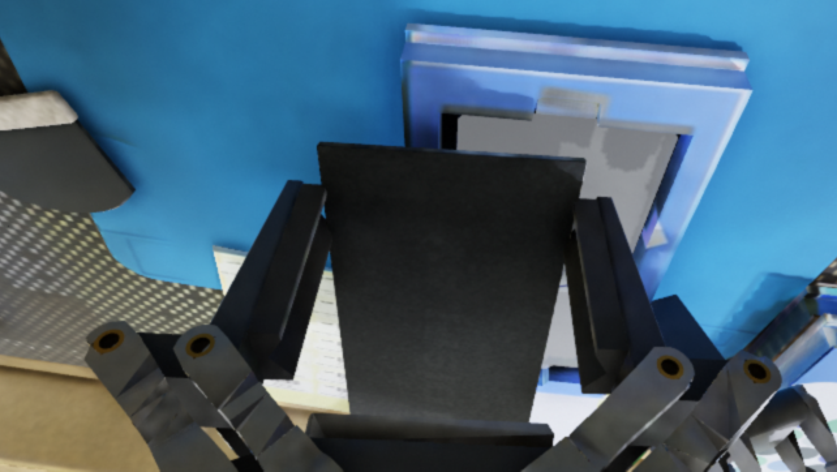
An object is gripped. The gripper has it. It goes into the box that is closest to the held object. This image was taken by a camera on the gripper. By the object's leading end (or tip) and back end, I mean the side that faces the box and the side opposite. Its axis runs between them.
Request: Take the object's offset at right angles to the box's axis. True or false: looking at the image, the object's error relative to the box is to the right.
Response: False
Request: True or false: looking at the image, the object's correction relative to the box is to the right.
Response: True
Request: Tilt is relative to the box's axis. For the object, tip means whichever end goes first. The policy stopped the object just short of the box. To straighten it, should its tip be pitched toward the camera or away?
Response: Its tip should be pitched toward the camera.
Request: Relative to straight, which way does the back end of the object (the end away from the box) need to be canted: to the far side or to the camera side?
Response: Far side
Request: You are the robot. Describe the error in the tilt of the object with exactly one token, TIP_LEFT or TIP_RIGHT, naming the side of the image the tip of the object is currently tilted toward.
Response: TIP_LEFT
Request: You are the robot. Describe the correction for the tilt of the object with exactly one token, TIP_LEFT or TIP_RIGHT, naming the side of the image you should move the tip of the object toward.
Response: TIP_RIGHT
